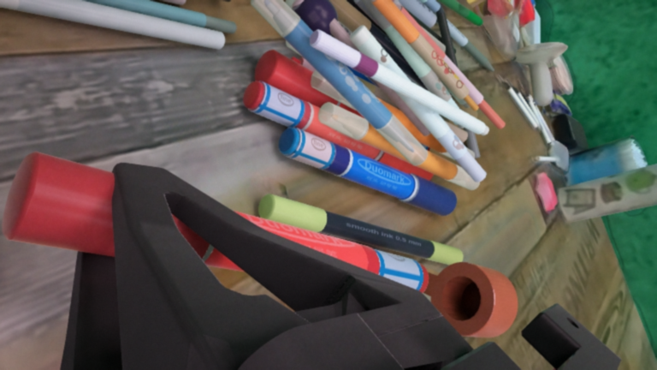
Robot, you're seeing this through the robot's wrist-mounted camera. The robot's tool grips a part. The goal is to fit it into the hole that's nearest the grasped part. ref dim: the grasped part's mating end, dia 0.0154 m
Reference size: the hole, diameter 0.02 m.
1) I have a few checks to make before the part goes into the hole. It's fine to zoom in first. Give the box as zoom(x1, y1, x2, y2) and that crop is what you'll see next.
zoom(330, 170, 530, 370)
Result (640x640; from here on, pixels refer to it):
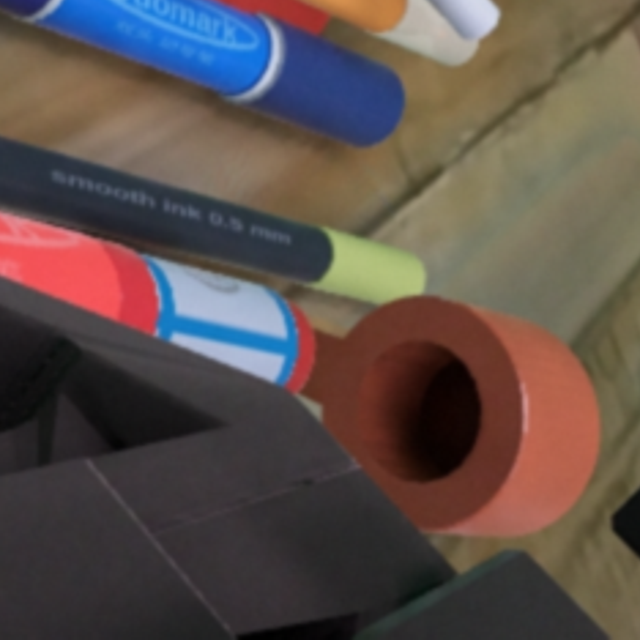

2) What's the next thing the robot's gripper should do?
Move the part 4.4 mm down in the image. Then push it straight in.

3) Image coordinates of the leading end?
[274, 351]

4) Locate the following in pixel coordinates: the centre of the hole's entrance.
[417, 410]

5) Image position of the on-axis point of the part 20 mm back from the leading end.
[176, 330]

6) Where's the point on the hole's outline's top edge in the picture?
[426, 340]

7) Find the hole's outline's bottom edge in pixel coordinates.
[408, 482]

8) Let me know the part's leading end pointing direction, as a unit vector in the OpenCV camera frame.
[0.71, 0.25, 0.65]

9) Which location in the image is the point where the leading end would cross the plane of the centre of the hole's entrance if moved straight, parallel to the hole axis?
[421, 379]

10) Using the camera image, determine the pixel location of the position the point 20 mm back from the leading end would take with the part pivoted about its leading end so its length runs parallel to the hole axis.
[176, 332]

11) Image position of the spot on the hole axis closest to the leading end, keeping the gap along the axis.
[269, 385]
